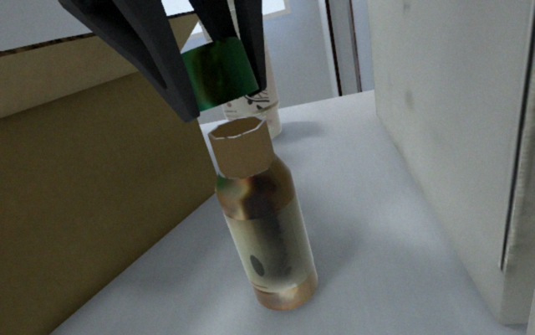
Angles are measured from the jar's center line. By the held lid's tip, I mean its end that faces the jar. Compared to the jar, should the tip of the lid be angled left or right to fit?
Left.
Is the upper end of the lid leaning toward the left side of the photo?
Yes
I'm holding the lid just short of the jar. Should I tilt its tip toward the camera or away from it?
Away from the camera.
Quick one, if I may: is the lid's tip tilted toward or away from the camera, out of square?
Toward
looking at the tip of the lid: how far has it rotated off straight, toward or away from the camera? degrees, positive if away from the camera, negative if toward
-9°
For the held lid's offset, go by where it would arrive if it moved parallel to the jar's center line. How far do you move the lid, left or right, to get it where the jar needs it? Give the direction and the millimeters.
1.6 mm right
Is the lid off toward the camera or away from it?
away
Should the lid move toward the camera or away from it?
toward
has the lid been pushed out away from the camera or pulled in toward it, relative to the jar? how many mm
pushed out away from the camera, 3.2 mm
